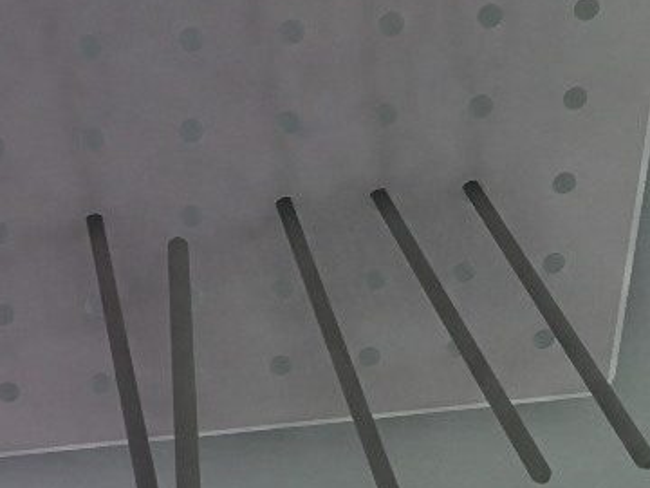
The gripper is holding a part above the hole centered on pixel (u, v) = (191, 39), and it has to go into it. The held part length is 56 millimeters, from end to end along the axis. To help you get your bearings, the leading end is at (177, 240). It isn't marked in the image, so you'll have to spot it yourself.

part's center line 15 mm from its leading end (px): (183, 379)
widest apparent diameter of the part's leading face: 21 px
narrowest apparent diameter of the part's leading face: 16 px
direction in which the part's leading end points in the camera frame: [-0.02, -0.68, 0.74]
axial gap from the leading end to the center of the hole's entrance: 32.7 mm
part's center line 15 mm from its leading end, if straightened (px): (207, 343)
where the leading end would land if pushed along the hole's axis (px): (130, 75)

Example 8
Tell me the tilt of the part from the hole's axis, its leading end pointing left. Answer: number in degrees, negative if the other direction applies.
-10

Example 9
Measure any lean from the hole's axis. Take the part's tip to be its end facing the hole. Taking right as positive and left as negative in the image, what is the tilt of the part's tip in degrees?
10°

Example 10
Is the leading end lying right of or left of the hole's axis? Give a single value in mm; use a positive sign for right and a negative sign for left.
-6.7

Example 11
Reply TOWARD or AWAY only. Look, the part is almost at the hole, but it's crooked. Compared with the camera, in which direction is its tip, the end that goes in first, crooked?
TOWARD

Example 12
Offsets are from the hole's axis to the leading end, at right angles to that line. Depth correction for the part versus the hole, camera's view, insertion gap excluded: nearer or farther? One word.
nearer

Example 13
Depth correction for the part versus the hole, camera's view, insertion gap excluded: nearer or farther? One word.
nearer
